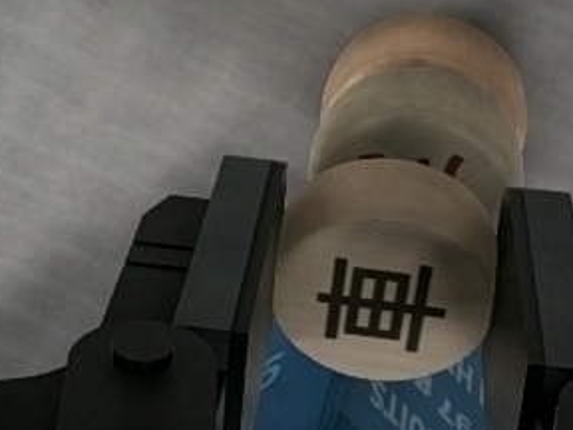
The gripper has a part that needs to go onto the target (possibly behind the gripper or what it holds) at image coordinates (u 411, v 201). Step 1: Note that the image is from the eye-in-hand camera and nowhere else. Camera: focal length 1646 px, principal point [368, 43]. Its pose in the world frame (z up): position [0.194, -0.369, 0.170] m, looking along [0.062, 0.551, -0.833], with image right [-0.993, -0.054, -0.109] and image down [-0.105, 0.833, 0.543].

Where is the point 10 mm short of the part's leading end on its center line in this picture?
[382, 301]

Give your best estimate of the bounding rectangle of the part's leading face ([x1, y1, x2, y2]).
[278, 153, 497, 317]

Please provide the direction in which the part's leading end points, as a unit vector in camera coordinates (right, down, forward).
[0.07, -0.58, 0.81]

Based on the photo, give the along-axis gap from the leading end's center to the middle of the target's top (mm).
8

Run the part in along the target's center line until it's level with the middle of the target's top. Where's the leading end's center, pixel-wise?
[394, 196]

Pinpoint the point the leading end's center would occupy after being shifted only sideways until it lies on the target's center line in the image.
[405, 243]

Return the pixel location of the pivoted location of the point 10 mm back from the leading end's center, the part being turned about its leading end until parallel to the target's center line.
[378, 299]

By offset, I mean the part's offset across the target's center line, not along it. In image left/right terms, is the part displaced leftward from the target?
Yes

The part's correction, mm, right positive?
2 mm

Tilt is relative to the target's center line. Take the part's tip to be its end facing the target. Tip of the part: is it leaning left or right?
Left.

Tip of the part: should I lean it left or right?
Right.

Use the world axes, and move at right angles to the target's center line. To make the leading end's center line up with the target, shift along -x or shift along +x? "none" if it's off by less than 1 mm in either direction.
-x

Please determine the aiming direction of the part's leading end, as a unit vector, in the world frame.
[0.04, -0.04, -1.00]

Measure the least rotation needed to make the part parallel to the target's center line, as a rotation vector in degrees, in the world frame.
[2, 2, 0]

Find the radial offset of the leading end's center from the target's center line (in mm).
2
